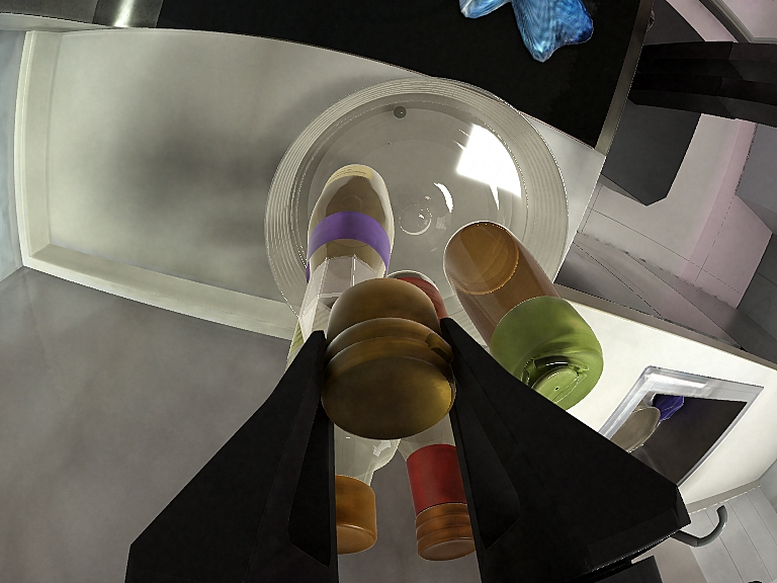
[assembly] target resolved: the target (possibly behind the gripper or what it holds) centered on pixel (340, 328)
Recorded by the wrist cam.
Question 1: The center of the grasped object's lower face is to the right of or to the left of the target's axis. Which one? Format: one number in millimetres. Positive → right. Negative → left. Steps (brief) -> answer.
Leading end at (382, 323), target at (340, 328)
Gap along the axis ≈ 3.6 mm
Pushed straight on, it lands at (382, 317)
Its miss has a component of 41.6 px right
Scale that way ≈ 3.08 px/mm
Offset = 41.6 / 3.08 = 13.5 mm
Answer: 13.5

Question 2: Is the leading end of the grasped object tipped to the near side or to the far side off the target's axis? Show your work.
If it were straight, the grasped object would be seen about 33° from end-on
It's seen about 37° from end-on
Its tail end leans 37 - 33 = 4° to the far side, so its leading end points to the near side
Answer: near side

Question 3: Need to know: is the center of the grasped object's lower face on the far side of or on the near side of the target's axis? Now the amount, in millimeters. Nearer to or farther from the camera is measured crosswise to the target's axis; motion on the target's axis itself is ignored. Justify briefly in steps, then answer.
Leading end at (382, 323), target at (340, 328)
Gap along the axis ≈ 3.6 mm
Pushed straight on, it lands at (382, 317)
Its miss has a component of 11.7 px to the near side
Scale that way ≈ 2.58 px/mm
Offset = 11.7 / 2.58 = 4.5 mm
Answer: near side, 4.5 mm
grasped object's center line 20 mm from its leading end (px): (386, 367)
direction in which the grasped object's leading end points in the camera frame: [-0.06, -0.53, 0.85]
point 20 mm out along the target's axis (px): (336, 367)
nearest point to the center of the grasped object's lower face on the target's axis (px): (340, 334)
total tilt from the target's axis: 4°
